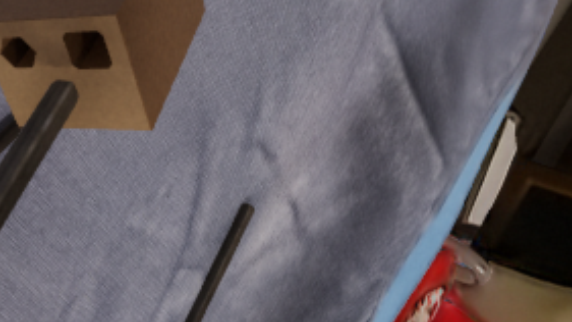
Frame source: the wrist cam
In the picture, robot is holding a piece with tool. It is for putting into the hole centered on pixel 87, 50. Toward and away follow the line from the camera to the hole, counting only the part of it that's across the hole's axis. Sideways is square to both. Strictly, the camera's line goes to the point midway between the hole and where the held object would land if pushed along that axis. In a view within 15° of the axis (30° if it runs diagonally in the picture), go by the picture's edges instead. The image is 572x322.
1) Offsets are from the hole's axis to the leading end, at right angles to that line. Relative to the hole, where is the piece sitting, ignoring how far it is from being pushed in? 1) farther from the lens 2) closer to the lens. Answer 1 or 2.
1
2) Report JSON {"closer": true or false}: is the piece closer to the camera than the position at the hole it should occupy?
{"closer": false}
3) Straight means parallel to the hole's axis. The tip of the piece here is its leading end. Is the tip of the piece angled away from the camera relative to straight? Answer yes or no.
no
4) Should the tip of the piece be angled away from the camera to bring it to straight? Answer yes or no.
yes
